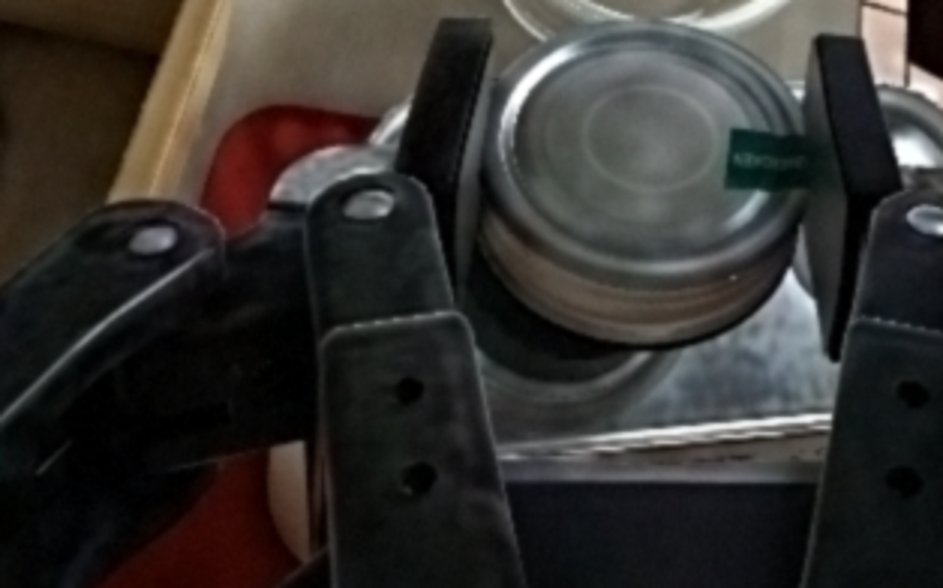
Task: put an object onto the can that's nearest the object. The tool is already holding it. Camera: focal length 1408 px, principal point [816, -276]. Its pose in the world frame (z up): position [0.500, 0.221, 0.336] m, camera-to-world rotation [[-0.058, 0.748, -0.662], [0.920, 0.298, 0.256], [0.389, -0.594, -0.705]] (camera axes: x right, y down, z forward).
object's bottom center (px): [638, 204]
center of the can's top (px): [578, 231]
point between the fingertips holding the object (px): [650, 89]
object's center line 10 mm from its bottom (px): [647, 151]
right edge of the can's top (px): [695, 248]
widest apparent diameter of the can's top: 248 px
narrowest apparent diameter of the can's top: 236 px
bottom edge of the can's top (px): [564, 361]
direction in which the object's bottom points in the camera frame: [-0.19, 0.84, 0.50]
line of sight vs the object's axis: 40.0°
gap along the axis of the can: 41 mm
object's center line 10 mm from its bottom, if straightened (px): [661, 176]
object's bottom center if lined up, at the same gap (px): [659, 130]
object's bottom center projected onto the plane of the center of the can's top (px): [557, 299]
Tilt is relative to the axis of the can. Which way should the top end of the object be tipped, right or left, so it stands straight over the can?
It should be tipped right.
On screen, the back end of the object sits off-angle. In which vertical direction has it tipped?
Up
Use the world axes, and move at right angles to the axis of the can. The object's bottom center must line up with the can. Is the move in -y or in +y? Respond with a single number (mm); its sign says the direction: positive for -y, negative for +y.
-1
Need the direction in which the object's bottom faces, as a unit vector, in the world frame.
[0.31, 0.20, -0.93]
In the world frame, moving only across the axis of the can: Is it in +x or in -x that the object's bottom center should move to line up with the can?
-x
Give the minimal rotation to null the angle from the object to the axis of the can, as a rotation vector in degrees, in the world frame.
[-12, 18, 0]
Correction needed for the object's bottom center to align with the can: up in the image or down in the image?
up
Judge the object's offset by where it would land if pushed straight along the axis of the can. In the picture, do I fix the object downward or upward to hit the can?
Fix it upward in the picture.
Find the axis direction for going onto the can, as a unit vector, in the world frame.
[0.00, 0.00, -1.00]
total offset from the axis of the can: 11 mm
